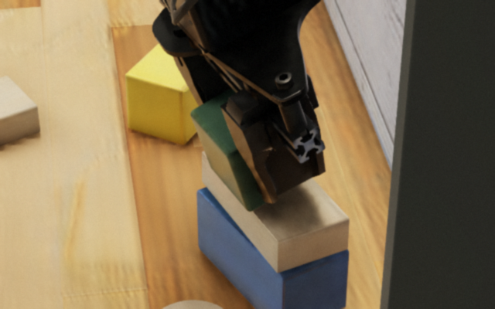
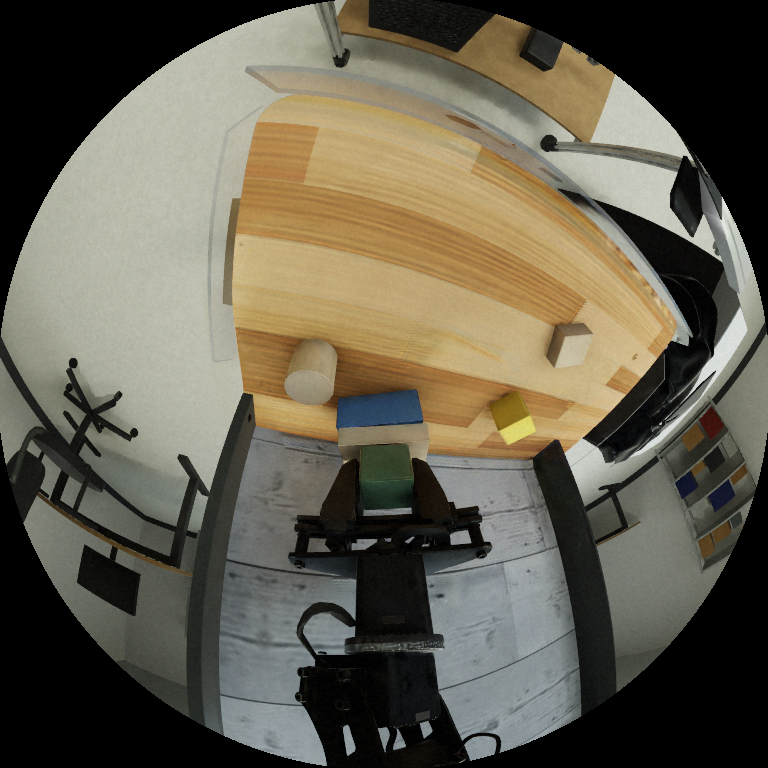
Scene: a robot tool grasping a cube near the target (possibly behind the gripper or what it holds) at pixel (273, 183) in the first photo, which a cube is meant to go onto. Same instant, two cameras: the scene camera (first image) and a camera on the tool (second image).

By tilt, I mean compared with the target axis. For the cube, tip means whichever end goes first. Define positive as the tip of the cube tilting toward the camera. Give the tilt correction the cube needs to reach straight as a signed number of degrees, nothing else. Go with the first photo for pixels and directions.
9.1
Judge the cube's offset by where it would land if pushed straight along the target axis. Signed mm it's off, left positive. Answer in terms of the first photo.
3 mm
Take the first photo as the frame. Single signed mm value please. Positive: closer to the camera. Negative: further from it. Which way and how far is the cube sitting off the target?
2
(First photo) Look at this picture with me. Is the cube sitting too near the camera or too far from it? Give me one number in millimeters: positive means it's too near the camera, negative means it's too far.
+2 mm
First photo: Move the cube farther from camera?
Yes
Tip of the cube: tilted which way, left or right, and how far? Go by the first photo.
15.2° to the right
